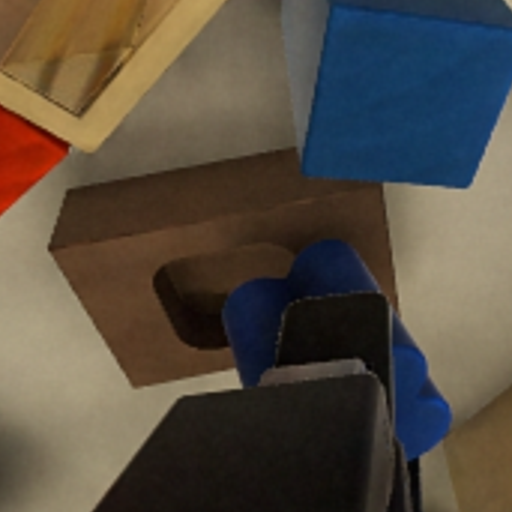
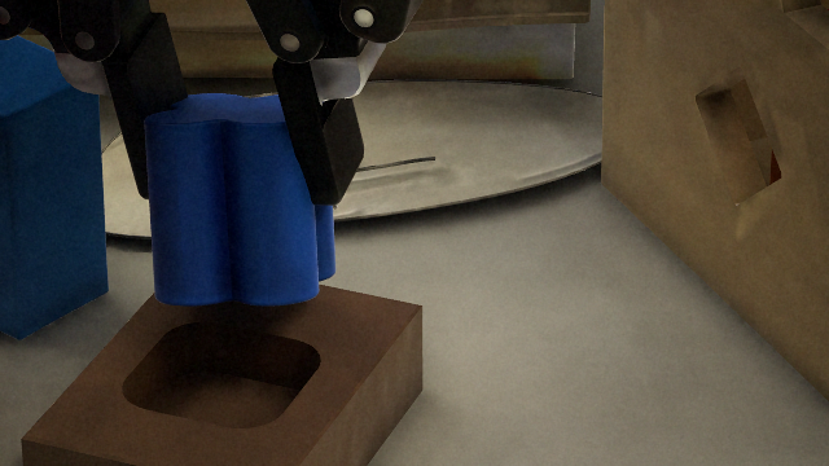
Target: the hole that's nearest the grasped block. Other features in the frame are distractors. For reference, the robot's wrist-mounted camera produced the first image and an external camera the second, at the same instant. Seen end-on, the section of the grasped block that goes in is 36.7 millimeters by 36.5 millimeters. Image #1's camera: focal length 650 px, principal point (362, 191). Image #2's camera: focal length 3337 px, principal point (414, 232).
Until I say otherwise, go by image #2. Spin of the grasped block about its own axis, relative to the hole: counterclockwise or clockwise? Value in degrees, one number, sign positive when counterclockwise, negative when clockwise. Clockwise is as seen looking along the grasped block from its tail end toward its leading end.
12
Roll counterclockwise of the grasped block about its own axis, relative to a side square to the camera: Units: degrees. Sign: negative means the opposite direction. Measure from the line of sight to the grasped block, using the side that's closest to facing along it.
-14
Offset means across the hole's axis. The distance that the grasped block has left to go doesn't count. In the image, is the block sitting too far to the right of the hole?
Yes
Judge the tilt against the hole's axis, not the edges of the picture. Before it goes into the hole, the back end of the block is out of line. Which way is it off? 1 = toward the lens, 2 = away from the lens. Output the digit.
2
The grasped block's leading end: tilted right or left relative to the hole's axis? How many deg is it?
right, 2 deg
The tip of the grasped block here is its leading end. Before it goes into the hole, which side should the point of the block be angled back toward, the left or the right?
It should be angled back toward the left.
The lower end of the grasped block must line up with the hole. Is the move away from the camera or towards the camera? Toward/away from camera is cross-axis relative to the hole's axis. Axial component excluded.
towards
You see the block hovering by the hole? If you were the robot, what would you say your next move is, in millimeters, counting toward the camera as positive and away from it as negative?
+18 mm
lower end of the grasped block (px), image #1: (306, 313)
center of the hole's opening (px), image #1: (235, 300)
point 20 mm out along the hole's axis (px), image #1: (235, 361)
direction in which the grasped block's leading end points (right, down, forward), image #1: [-0.37, -0.43, 0.82]
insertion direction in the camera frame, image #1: [-0.14, -0.62, 0.77]
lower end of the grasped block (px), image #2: (246, 286)
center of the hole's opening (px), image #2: (222, 373)
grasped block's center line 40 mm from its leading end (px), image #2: (235, 108)
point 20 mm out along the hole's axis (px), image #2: (218, 295)
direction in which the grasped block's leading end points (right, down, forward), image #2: [0.05, 0.97, 0.23]
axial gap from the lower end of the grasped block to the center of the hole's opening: 11 mm
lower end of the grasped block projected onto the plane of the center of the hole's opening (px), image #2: (248, 329)
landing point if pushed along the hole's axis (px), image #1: (303, 281)
